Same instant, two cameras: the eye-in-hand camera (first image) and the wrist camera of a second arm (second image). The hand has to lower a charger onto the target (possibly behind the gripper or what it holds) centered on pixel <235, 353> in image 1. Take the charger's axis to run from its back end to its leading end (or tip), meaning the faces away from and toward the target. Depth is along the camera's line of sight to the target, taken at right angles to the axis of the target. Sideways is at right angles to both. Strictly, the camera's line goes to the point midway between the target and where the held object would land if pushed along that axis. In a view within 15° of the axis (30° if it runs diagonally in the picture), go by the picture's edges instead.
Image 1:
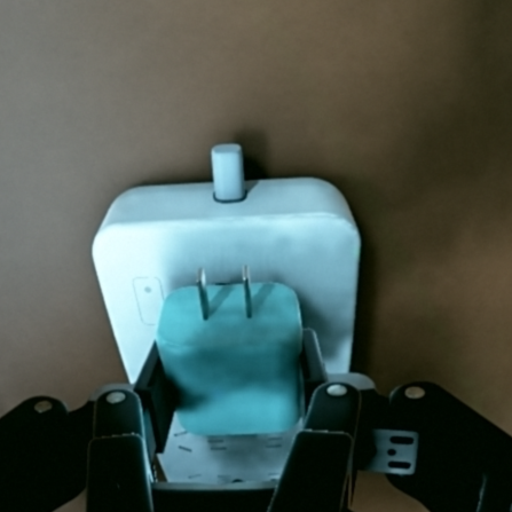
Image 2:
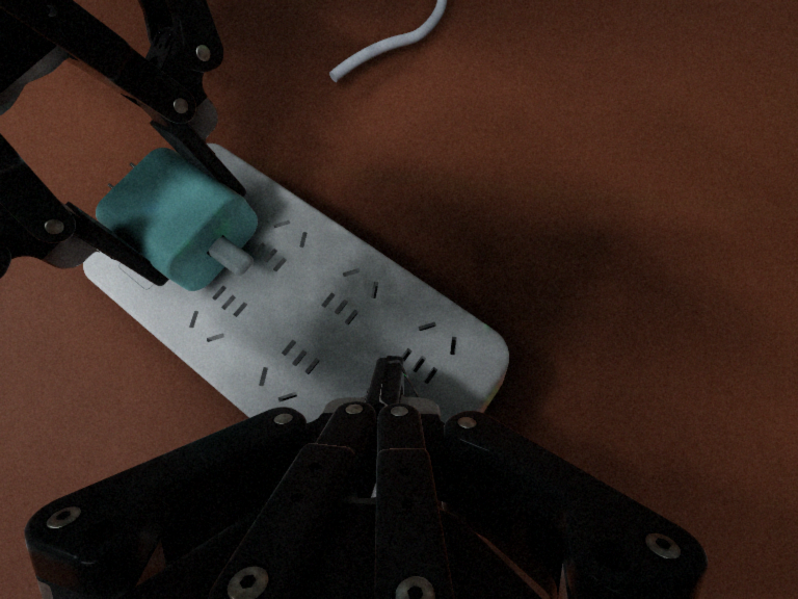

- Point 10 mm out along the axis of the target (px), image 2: (210, 246)
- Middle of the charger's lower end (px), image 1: (234, 331)
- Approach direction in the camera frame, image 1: [-0.06, -0.47, 0.88]
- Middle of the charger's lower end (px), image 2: (198, 235)
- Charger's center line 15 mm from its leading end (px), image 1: (234, 362)
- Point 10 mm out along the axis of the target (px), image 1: (234, 372)
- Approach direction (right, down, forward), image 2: [0.06, 0.33, 0.94]
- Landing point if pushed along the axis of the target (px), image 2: (201, 238)
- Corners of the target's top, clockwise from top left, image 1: (84, 229), (363, 214), (343, 430), (149, 439)
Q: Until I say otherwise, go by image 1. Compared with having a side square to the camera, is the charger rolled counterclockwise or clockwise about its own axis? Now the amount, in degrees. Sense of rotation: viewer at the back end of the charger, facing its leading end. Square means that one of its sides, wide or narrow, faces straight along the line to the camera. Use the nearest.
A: 6° counterclockwise
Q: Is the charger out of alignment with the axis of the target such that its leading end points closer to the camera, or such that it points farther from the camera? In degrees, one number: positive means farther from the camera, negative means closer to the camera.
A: 0
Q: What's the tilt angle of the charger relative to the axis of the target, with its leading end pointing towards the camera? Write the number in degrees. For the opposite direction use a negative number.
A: 0
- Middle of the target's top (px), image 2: (221, 256)
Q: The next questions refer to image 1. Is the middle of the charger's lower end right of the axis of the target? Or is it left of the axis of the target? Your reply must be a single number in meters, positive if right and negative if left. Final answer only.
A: -0.0002
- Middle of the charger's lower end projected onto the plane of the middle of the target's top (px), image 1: (234, 325)
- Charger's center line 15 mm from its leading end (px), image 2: (180, 218)
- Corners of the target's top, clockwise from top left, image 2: (70, 263), (204, 133), (378, 248), (243, 413)
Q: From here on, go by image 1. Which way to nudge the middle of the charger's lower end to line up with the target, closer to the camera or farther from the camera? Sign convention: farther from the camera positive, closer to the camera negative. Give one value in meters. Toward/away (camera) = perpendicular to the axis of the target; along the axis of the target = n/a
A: +0.0139
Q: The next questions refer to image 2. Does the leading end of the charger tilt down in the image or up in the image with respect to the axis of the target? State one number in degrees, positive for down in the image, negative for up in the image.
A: 0
